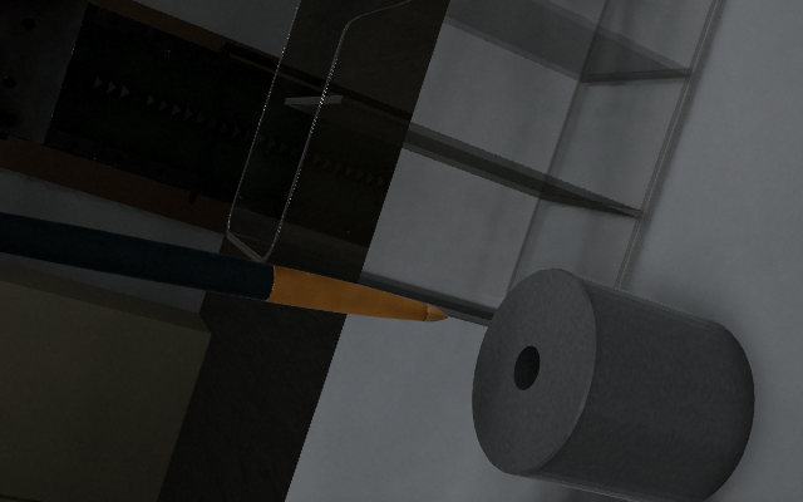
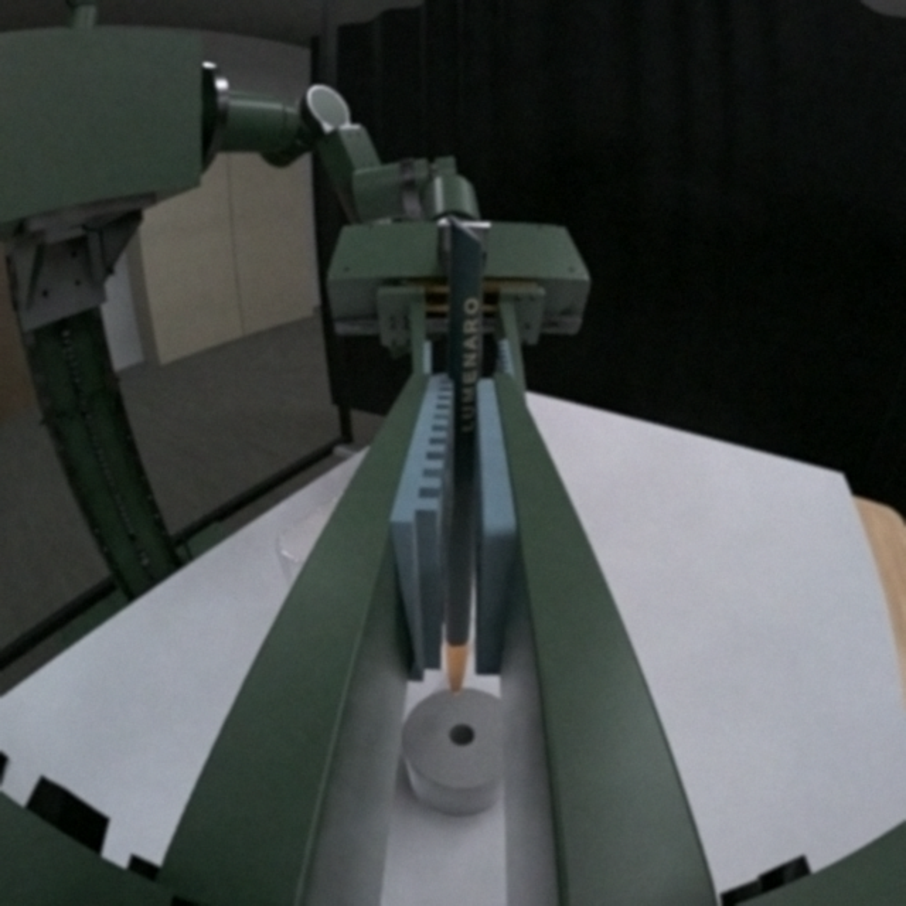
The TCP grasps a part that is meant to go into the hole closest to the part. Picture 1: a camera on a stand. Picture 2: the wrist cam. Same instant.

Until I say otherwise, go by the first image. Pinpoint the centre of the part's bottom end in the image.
(448, 317)
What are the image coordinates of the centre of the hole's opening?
(526, 367)
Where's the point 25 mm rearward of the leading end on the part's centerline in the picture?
(346, 297)
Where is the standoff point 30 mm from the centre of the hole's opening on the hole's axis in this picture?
(408, 334)
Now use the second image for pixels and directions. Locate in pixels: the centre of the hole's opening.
(461, 734)
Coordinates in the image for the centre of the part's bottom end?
(455, 695)
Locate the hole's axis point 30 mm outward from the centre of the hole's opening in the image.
(463, 698)
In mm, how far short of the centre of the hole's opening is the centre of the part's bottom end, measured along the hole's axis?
19.2 mm
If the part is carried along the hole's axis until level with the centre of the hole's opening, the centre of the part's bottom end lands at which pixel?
(455, 718)
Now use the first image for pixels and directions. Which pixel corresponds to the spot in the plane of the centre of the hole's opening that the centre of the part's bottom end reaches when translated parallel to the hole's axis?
(520, 338)
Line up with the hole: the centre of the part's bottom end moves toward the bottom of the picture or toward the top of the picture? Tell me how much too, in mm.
6.0 mm down
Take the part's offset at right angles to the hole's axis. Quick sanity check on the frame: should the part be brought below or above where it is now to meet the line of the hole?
Below
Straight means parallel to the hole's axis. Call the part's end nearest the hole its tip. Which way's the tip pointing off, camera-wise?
Away from the camera.
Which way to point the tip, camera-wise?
Toward the camera.
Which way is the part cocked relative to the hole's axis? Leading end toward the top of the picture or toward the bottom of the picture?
Up
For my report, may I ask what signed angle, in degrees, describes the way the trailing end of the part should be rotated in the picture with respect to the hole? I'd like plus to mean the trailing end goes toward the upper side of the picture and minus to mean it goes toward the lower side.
+5°
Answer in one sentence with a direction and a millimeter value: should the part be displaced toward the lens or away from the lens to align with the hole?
It should be displaced 5.6 mm toward the lens.
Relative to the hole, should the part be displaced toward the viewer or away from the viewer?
Toward the viewer
